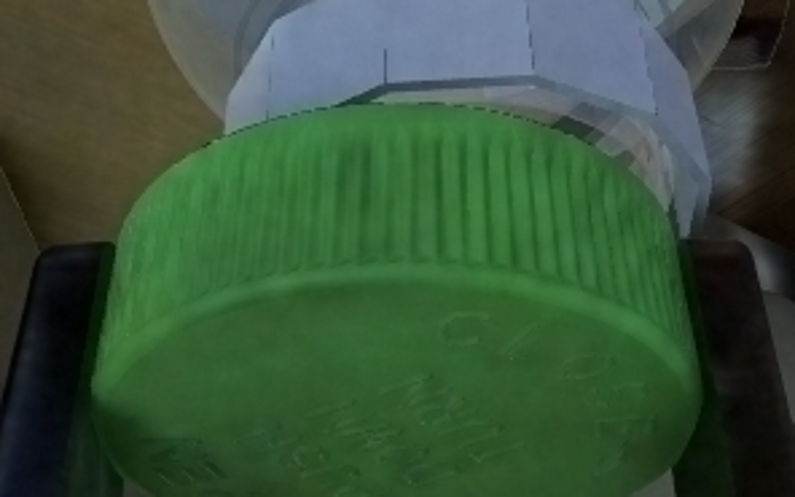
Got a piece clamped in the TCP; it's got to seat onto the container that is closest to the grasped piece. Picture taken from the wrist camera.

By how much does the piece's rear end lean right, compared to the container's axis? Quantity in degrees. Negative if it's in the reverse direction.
-1

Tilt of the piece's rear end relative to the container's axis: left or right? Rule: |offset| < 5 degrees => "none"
none

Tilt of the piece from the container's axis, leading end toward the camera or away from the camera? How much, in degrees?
Away, 1 degree

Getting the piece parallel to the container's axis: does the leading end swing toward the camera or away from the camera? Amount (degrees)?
Toward, 1 degree

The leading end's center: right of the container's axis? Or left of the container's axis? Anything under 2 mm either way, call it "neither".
Left

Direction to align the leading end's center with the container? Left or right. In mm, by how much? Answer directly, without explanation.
Right, 7.4 mm

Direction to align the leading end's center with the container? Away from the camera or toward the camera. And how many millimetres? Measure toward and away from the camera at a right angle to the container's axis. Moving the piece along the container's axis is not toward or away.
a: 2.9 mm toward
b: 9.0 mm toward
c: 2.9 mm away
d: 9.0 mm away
a

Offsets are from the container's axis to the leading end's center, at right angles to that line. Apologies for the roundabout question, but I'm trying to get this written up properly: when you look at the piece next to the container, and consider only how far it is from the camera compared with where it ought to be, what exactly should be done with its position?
Move it closer to the camera

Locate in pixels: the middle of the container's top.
(466, 234)

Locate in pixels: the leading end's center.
(398, 277)

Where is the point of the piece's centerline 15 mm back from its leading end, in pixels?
(399, 407)

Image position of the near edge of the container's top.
(465, 72)

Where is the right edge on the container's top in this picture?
(711, 223)

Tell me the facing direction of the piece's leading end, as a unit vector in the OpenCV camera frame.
[-0.03, -0.74, 0.67]

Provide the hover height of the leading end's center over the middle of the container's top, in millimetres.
3.2 mm

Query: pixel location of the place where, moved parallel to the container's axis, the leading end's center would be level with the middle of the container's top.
(398, 251)

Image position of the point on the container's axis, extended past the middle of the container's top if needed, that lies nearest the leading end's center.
(467, 259)
